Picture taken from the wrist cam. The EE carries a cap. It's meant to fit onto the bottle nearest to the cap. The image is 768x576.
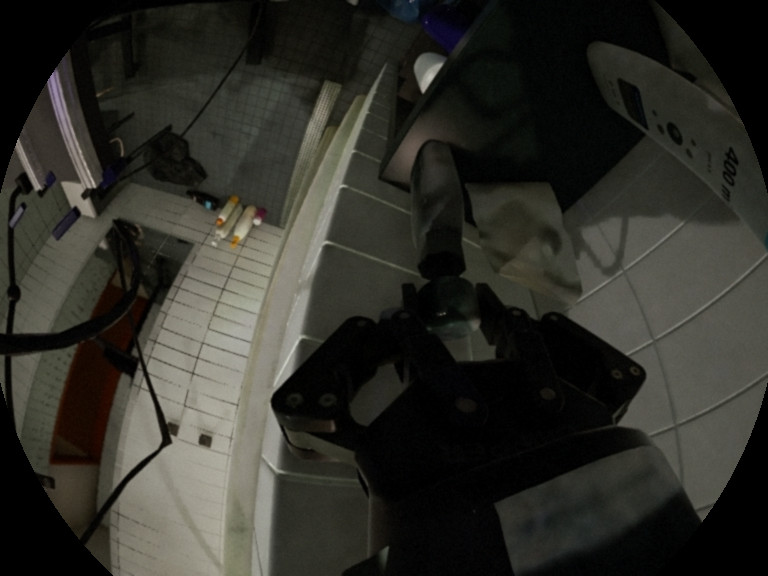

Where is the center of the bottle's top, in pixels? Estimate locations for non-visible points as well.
[442, 267]
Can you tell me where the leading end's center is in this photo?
[445, 293]
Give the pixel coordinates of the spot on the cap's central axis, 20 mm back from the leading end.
[450, 322]
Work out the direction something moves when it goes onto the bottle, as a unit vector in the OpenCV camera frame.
[0.05, -0.81, 0.59]
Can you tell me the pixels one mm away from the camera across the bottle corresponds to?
1.0
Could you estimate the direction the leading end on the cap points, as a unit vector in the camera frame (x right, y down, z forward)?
[0.00, -0.80, 0.60]
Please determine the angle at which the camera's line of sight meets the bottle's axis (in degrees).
50°
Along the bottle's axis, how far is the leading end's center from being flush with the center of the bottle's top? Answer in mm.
16.7 mm
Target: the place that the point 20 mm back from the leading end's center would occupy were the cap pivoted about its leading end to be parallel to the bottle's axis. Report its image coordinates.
[448, 323]
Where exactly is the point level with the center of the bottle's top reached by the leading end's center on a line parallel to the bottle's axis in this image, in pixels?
[443, 272]
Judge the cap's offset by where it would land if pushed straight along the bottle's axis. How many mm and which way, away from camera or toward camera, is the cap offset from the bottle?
4.1 mm away from the camera.
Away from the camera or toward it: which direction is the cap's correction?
Toward the camera.
